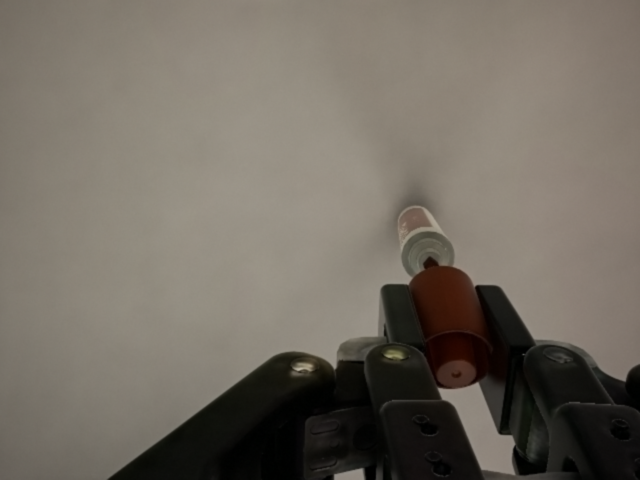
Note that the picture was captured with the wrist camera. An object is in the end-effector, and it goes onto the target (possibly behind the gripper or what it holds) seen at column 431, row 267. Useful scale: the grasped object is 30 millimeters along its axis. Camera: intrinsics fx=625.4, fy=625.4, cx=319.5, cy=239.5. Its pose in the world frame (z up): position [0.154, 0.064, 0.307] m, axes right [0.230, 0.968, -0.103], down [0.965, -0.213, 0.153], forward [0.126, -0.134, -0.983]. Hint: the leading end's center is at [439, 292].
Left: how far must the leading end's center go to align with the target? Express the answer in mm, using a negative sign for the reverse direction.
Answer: 0
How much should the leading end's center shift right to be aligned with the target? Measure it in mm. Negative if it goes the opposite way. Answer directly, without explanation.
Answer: 0
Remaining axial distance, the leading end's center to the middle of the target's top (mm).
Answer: Unclear from nearly end-on: roughly 16 to 37 mm. A side view would help.
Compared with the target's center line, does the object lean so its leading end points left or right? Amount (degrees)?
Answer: left, 3.4°
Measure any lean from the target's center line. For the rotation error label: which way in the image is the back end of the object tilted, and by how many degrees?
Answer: Right, 3.4°
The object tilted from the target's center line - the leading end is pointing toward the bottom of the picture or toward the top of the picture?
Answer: up
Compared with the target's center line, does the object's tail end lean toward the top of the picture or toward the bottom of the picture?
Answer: down
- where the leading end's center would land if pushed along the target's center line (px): [432, 272]
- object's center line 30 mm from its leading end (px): [456, 373]
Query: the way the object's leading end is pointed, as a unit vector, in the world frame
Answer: [-0.42, 0.04, -0.91]
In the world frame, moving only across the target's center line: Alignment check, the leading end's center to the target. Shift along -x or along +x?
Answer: -x
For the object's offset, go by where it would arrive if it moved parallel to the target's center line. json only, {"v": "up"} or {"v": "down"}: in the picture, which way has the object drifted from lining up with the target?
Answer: {"v": "down"}
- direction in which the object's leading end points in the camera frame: [0.03, -0.55, 0.83]
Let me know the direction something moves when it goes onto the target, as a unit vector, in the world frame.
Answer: [0.00, 0.00, -1.00]
